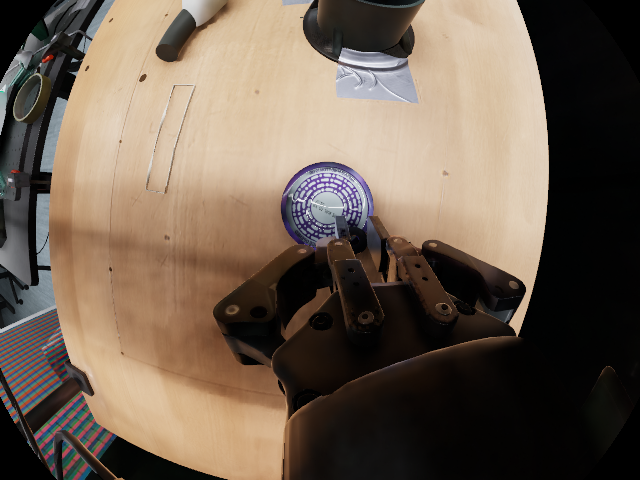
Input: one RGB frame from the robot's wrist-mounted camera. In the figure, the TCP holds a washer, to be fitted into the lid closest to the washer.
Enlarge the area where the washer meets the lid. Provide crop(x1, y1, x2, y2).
crop(230, 70, 480, 320)
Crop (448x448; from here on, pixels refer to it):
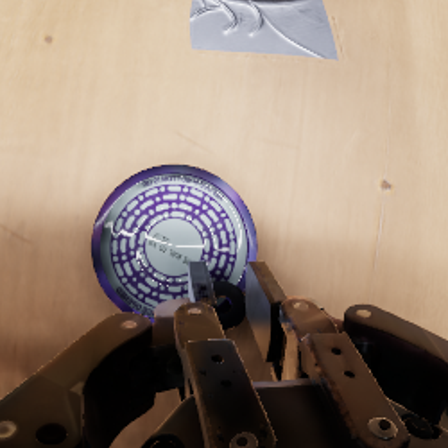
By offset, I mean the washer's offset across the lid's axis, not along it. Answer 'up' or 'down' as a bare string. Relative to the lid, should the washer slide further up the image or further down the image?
up
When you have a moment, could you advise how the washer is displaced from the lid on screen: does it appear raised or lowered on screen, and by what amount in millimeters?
Lowered, 23 mm
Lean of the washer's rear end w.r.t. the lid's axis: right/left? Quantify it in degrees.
Can't tell exactly from this view: probably between 42.0° left and 37.0° right. I'd look again from closer, or from another side.
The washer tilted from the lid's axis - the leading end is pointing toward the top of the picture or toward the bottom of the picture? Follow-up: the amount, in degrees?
Unclear from this view: somewhere between 3.0° down and 82.0° down. I'd look again from closer, or from another side.
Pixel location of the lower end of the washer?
(222, 306)
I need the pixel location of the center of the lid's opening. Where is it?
(175, 247)
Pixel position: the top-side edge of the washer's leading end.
(221, 282)
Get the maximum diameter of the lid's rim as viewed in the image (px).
149 px
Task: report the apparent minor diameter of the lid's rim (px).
148 px
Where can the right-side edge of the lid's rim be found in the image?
(248, 247)
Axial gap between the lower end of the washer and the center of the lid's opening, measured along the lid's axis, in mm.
Can't tell exactly when looking along the axis: roughly 0 to 18 mm. A side view would settle it.
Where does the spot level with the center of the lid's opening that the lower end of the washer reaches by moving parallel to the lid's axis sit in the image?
(220, 304)
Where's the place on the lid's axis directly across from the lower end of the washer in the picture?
(175, 246)
